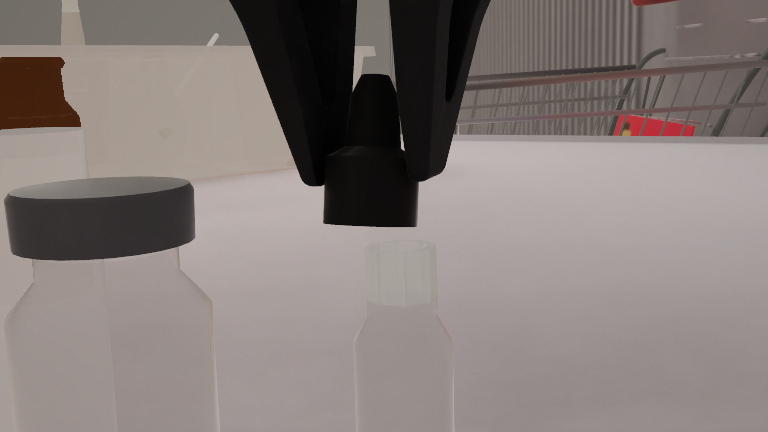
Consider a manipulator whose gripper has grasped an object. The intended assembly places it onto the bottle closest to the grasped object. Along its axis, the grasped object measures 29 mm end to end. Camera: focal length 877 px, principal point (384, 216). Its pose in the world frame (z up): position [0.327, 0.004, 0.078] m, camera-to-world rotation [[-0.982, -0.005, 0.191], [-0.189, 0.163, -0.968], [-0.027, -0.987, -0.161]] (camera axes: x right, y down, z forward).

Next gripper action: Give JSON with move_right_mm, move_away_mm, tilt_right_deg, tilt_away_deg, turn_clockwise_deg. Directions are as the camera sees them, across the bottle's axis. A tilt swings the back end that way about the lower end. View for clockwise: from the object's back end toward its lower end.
{"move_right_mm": 5.7, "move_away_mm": 0.4, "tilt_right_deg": -3, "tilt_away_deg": -8, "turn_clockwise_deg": 0}
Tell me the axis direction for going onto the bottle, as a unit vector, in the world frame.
[0.00, 0.00, -1.00]
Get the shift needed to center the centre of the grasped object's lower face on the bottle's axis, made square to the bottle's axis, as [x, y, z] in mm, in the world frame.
[-5.6, -1.5, 0.0]
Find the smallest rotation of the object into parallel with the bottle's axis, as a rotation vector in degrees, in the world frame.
[-8, 1, 0]
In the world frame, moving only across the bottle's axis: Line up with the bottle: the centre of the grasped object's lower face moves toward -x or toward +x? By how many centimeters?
-x, 0.56 cm
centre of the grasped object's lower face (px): (370, 225)
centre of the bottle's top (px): (399, 245)
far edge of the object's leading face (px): (370, 224)
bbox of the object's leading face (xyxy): [323, 223, 416, 227]
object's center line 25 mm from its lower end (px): (373, 97)
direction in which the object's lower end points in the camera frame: [-0.02, 1.00, 0.02]
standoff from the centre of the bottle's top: 0.43 cm
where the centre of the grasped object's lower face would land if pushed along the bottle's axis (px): (370, 246)
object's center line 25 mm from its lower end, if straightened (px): (366, 96)
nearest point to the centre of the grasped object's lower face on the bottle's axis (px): (399, 224)
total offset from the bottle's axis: 0.57 cm
